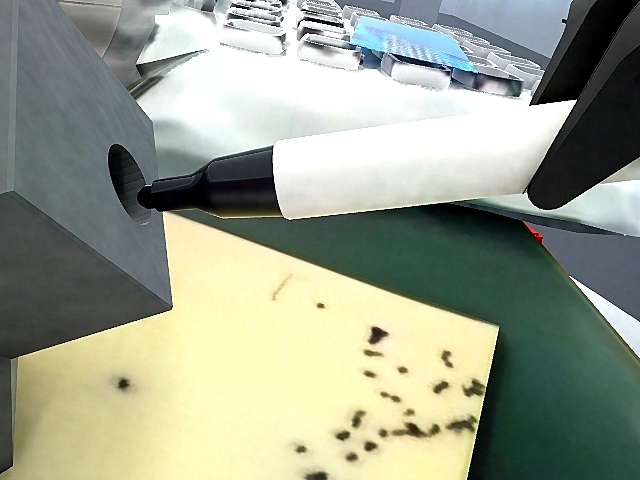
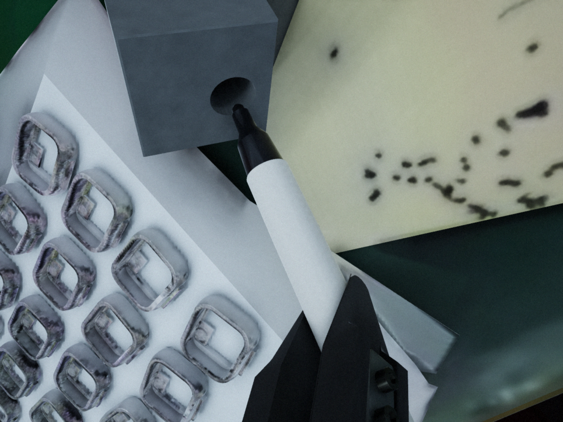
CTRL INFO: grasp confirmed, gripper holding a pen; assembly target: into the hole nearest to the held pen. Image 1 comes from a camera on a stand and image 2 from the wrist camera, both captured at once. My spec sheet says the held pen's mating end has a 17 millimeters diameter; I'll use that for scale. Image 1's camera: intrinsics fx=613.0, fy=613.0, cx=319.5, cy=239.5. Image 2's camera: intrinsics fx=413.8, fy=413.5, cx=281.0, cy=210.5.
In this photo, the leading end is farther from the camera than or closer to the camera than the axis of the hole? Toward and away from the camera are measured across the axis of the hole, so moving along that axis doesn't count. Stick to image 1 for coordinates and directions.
closer
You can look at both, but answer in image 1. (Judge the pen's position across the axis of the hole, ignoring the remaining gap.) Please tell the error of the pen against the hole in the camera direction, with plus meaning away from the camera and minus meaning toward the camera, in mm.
-1 mm
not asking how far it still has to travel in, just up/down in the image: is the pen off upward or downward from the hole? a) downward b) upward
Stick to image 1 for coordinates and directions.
a
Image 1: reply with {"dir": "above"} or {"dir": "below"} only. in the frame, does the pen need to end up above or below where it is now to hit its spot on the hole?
{"dir": "above"}
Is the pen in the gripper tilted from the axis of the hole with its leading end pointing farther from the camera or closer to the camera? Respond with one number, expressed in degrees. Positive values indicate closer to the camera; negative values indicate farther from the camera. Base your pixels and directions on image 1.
-3
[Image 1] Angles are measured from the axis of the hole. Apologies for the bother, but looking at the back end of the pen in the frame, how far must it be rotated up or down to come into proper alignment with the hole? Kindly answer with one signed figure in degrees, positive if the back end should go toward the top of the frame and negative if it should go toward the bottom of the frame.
+10°
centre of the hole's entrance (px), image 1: (130, 184)
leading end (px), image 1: (138, 198)
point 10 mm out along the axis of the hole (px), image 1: (172, 170)
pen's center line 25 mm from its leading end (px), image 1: (247, 184)
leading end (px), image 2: (236, 105)
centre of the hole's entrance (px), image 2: (233, 97)
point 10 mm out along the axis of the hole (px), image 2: (240, 113)
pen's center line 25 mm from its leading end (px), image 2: (259, 155)
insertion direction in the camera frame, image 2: [-0.35, -0.79, 0.50]
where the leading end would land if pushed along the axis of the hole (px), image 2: (235, 103)
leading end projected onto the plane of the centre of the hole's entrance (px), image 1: (134, 199)
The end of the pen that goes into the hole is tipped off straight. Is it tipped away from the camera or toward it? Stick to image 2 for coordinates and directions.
toward
